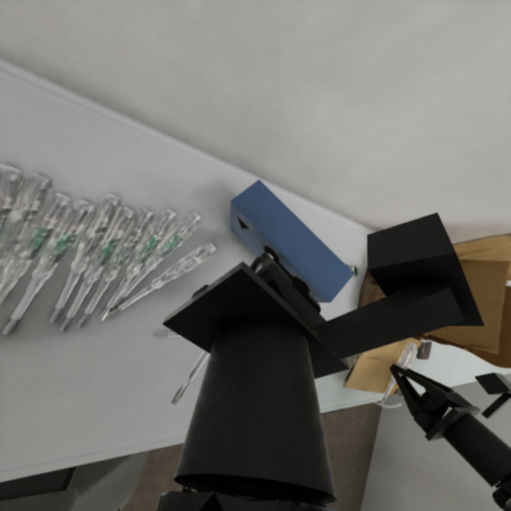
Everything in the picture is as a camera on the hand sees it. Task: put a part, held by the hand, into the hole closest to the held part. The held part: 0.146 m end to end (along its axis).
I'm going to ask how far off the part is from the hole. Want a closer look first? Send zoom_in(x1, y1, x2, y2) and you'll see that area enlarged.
zoom_in(230, 210, 330, 310)
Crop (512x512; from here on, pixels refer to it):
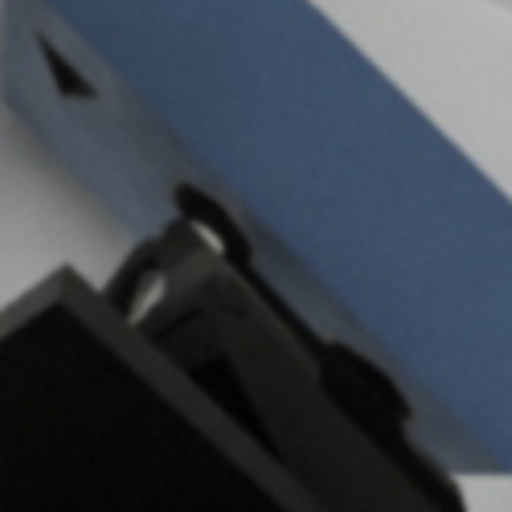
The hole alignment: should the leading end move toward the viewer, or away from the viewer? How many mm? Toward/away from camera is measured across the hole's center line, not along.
Unclear from this view: somewhere between 0.0 mm and 11.0 mm away. A closer look or another angle would help.
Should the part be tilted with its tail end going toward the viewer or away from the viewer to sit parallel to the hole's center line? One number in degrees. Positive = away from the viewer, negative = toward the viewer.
10.1
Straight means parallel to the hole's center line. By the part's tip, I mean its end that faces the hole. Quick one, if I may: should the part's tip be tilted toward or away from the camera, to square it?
Toward
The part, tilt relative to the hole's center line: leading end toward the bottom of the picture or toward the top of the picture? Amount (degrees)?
11.9° up
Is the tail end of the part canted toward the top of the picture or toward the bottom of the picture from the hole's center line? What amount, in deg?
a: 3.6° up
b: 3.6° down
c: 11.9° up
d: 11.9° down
d
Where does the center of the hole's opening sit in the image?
[213, 225]
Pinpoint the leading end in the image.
[198, 238]
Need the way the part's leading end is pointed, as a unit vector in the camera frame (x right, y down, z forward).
[0.51, -0.74, 0.44]
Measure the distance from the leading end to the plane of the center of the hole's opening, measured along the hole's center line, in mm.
5.5
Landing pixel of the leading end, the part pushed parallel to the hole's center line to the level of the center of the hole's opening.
[216, 221]
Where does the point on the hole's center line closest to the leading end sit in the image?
[195, 242]
